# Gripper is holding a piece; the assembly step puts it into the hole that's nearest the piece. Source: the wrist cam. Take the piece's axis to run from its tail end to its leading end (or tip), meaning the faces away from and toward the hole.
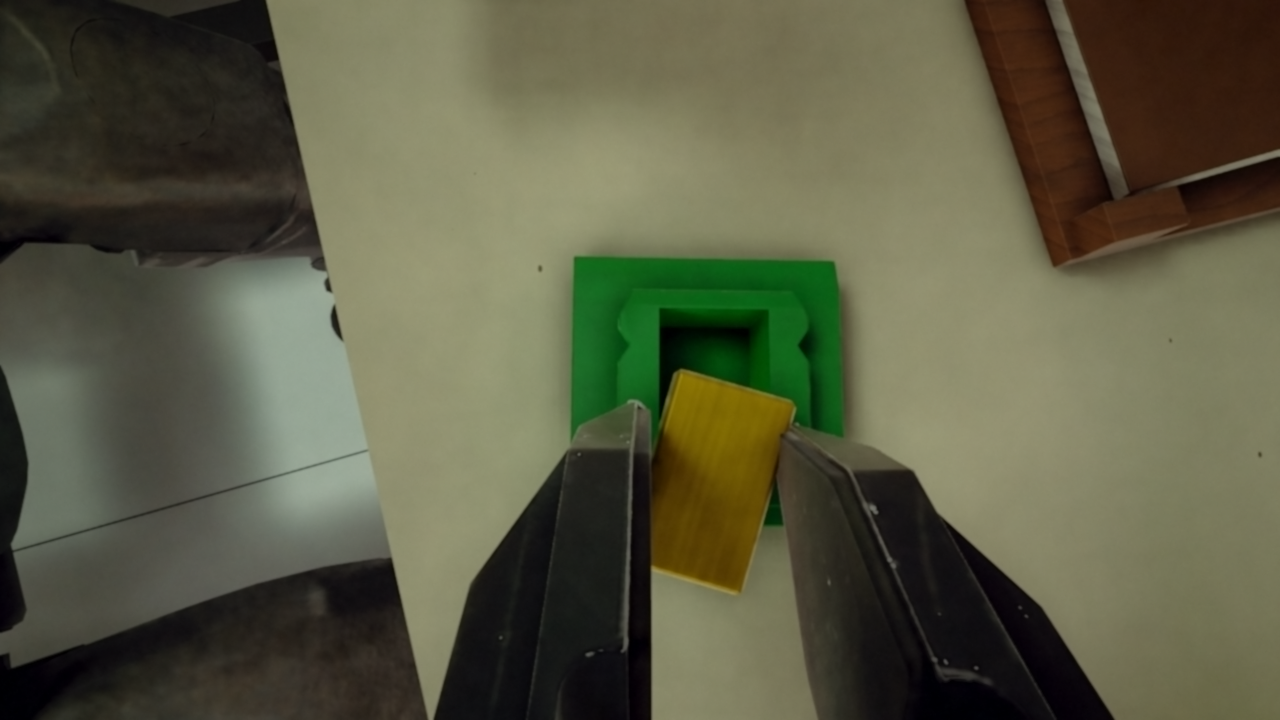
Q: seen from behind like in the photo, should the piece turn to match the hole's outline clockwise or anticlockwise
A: anticlockwise
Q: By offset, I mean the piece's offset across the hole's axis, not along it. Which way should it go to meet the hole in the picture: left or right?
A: Right
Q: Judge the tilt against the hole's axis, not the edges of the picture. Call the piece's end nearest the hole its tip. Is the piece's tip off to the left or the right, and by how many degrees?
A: The right, 4°
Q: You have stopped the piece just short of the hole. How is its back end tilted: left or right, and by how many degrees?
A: Left, 4°
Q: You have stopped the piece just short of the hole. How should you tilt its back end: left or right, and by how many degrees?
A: Right, 4°
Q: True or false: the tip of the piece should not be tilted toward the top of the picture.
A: True
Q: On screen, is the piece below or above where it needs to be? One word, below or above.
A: below
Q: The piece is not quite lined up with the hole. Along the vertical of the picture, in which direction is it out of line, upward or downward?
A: Downward
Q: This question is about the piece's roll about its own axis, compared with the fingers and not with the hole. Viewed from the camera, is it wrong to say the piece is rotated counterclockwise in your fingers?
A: Yes
